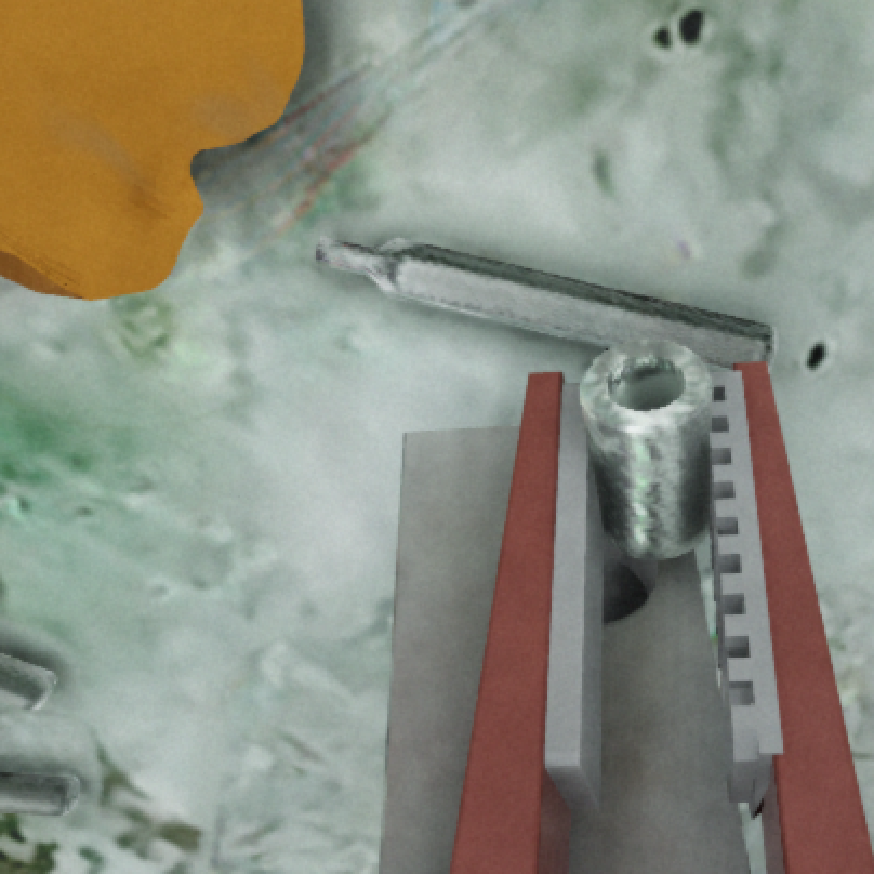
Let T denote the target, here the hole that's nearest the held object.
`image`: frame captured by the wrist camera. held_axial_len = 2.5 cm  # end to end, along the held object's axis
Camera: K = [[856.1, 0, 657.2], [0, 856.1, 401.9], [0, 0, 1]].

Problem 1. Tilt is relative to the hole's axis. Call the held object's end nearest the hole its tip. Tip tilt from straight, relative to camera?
4.0° toward the camera.
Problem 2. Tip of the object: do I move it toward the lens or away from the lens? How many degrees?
Away from the lens, 4.0°
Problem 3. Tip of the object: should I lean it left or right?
Left.
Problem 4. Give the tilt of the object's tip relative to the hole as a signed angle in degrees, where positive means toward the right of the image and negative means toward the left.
+6.7°
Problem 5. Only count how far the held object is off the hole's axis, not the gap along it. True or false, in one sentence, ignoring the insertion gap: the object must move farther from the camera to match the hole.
False, it must not move farther from the camera.
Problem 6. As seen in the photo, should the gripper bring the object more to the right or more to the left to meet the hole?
It should bring it more to the left.
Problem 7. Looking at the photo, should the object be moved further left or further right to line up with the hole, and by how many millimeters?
Further left, 8.2 mm
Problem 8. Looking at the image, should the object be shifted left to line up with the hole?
Yes
